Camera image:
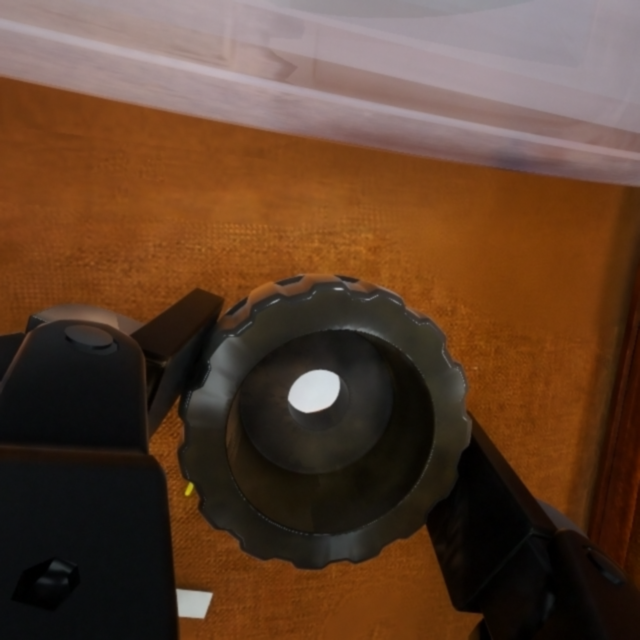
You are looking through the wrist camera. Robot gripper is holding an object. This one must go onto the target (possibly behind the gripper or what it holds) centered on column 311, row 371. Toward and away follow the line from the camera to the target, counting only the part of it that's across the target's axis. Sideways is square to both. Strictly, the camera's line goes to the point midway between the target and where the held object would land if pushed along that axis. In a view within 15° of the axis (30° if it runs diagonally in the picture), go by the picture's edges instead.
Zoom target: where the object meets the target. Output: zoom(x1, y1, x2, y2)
zoom(100, 220, 450, 570)
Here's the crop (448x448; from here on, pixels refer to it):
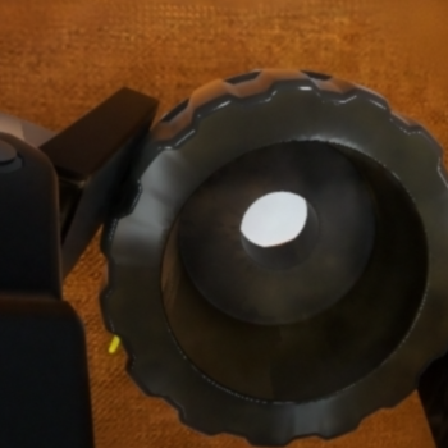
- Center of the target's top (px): (271, 194)
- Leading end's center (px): (271, 211)
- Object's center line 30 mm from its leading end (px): (298, 271)
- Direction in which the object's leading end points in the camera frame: [-0.16, -0.12, 0.98]
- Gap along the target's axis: 3 mm
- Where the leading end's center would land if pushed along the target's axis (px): (269, 207)

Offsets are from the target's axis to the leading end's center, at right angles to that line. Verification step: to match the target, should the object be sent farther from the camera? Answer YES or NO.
NO

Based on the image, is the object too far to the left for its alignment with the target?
Yes
